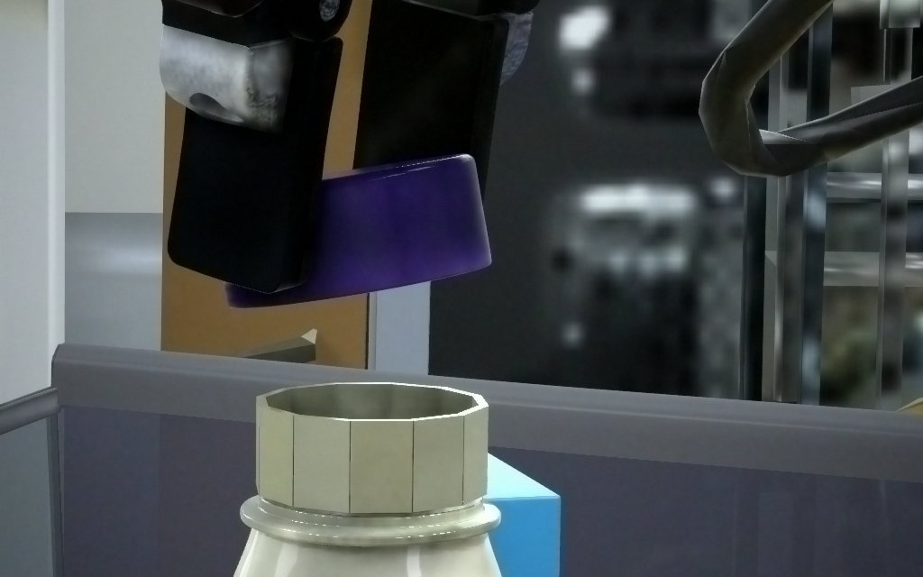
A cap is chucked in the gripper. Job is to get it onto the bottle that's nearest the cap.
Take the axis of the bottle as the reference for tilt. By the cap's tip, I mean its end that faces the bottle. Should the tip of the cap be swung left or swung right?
It should be swung left.
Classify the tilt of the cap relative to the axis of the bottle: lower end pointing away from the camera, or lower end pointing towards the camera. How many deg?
Towards, 4°
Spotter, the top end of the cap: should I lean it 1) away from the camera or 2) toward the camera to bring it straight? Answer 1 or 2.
2
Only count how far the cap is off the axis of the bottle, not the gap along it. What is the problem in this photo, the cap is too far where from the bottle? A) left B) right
A
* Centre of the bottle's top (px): (371, 400)
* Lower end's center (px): (361, 286)
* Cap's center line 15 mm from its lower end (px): (344, 190)
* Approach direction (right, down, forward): [-0.02, 0.99, 0.13]
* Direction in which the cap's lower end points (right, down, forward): [0.17, 0.98, 0.06]
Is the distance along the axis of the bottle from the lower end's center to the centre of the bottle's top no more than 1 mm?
No
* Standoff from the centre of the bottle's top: 17.7 mm
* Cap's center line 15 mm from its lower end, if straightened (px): (362, 189)
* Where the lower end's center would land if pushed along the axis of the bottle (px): (359, 399)
